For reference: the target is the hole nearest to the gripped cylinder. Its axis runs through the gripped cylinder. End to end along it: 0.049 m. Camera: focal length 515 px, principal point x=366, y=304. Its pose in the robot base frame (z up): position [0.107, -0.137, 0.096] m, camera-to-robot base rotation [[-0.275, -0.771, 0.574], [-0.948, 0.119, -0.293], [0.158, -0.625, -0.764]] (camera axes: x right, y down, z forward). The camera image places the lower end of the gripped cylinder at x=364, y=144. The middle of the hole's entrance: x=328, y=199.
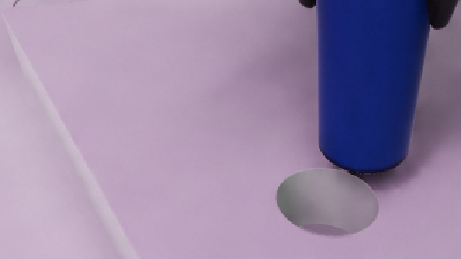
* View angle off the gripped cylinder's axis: 51 degrees
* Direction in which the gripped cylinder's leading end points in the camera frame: [-0.07, 0.55, 0.83]
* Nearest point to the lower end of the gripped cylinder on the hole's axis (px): x=332, y=168
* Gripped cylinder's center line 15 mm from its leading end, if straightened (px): x=379, y=56
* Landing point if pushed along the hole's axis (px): x=358, y=174
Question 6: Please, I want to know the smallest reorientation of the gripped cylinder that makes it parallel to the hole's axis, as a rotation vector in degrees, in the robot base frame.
[7, 4, 0]
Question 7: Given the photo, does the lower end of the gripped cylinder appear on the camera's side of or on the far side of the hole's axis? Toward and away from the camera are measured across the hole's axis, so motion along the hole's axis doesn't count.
Far side
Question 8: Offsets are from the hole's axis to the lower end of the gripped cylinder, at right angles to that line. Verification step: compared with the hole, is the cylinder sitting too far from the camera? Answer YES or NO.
YES
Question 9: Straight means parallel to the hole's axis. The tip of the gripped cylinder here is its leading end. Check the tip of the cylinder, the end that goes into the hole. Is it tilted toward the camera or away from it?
Away from it
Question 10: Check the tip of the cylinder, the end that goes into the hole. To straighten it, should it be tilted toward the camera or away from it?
Toward the camera
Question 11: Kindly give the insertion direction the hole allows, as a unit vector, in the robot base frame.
[0.00, 0.00, -1.00]
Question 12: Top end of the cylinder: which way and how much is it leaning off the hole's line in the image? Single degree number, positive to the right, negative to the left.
-5°
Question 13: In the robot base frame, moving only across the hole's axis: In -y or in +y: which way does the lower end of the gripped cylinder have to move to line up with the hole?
+y
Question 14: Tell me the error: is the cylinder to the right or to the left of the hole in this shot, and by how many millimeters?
To the right, 5 millimeters
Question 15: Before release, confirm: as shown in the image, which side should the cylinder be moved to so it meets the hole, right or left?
Left
